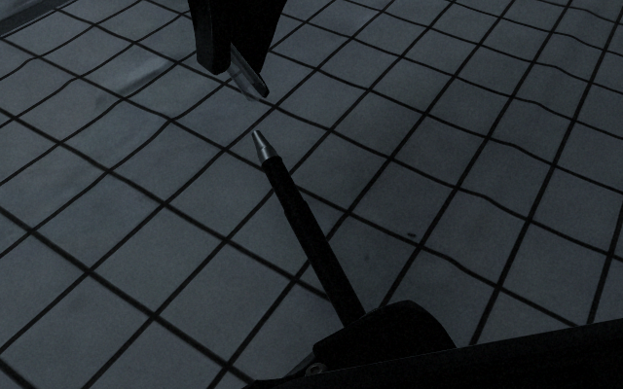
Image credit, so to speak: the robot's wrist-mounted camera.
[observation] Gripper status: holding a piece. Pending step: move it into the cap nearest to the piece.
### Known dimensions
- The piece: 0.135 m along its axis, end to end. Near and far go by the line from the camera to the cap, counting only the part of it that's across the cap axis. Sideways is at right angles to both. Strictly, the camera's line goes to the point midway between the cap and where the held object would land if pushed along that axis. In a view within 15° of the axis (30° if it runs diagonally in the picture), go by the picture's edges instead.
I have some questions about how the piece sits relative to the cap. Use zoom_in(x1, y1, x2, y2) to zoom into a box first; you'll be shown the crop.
zoom_in(170, 70, 320, 220)
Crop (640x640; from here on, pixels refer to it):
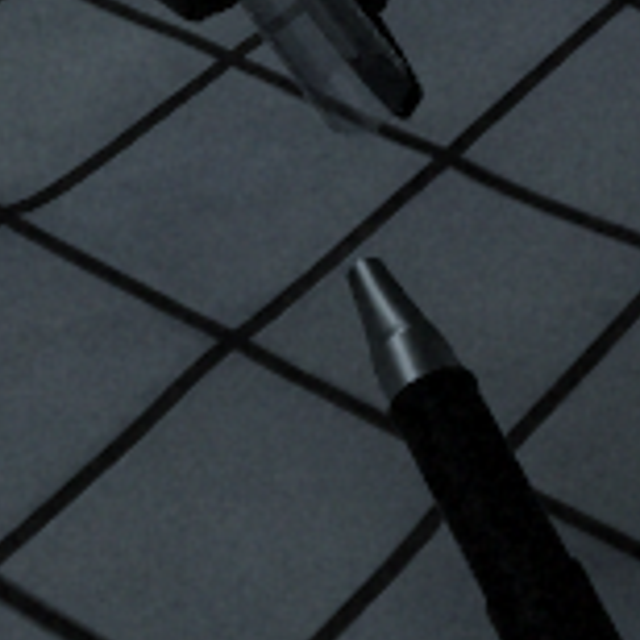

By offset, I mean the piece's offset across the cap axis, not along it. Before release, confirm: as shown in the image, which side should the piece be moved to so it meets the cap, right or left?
Right

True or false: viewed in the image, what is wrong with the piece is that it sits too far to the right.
False

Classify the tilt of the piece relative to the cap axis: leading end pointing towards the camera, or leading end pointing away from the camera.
towards

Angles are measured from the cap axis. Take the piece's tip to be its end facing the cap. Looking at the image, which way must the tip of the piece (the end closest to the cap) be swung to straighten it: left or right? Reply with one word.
left

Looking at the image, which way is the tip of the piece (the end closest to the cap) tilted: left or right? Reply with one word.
right

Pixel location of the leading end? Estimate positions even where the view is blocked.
[363, 267]

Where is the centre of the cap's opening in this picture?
[364, 93]

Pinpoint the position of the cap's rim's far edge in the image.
[384, 122]

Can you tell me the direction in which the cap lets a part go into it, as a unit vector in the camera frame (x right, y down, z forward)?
[-0.48, -0.66, 0.58]

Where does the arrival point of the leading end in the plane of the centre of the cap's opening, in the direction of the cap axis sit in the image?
[277, 145]
